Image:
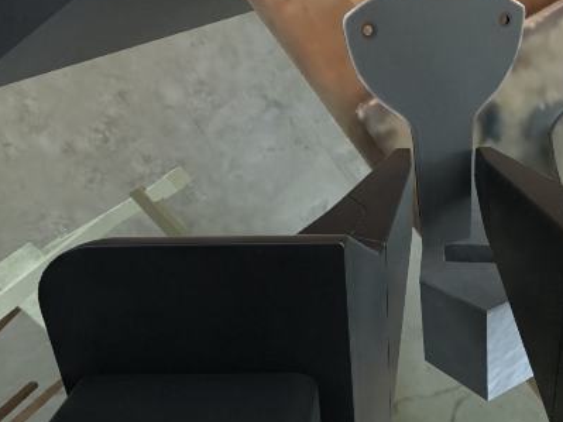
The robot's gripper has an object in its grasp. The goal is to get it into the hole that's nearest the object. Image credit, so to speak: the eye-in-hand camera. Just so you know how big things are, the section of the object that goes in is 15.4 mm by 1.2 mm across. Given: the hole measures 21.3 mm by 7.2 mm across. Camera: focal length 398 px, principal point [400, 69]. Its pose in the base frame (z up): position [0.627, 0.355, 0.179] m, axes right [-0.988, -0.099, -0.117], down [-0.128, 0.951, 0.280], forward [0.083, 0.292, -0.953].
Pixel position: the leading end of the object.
[446, 243]
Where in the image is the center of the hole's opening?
[480, 253]
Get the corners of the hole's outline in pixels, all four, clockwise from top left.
[444, 243], [516, 245], [520, 264], [443, 261]
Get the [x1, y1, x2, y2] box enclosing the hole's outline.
[443, 243, 520, 264]
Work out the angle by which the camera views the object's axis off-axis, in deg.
55 deg
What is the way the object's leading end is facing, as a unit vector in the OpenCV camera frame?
[0.06, 0.98, 0.20]
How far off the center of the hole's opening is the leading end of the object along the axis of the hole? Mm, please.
5.3 mm
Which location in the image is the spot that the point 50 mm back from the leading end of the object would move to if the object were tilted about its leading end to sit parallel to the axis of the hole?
[439, 75]
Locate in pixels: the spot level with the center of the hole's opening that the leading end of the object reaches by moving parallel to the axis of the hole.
[447, 259]
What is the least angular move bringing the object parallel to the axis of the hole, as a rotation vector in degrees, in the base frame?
[-4, -1, 0]
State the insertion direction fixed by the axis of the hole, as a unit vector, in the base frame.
[-0.17, 0.99, 0.00]
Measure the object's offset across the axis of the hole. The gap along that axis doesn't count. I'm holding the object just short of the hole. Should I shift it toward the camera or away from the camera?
I should shift it away from the camera.
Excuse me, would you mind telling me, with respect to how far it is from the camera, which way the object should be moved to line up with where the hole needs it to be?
Farther from the camera
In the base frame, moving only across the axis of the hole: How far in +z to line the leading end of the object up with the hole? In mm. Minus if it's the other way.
-2.7
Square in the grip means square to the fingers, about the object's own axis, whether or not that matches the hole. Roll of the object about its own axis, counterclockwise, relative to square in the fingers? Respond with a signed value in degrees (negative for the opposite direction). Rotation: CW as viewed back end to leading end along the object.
16
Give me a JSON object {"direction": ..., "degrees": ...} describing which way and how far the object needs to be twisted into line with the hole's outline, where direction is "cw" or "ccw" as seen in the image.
{"direction": "cw", "degrees": 23}
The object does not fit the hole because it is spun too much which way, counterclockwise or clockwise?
counterclockwise
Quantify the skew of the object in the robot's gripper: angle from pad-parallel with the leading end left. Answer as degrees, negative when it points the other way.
-3
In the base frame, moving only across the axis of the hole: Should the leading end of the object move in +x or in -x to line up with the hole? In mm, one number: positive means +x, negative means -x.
-9.5
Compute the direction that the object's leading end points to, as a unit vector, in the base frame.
[-0.17, 0.98, 0.08]
